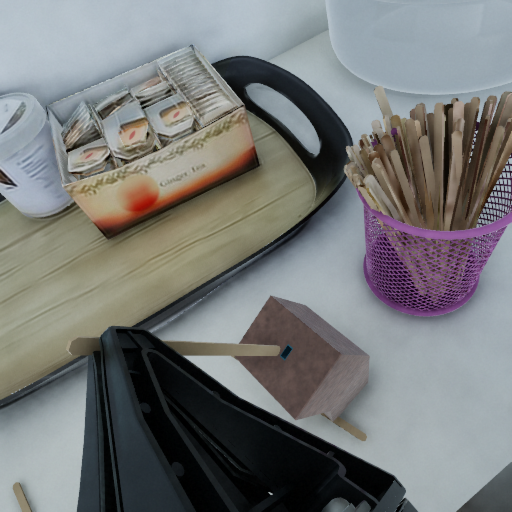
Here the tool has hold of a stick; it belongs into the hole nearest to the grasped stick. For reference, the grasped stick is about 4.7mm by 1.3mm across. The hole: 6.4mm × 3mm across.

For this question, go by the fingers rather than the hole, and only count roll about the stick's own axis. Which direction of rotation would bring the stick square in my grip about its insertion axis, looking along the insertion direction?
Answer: Clockwise
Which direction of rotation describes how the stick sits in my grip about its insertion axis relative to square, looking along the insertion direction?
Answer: Counterclockwise
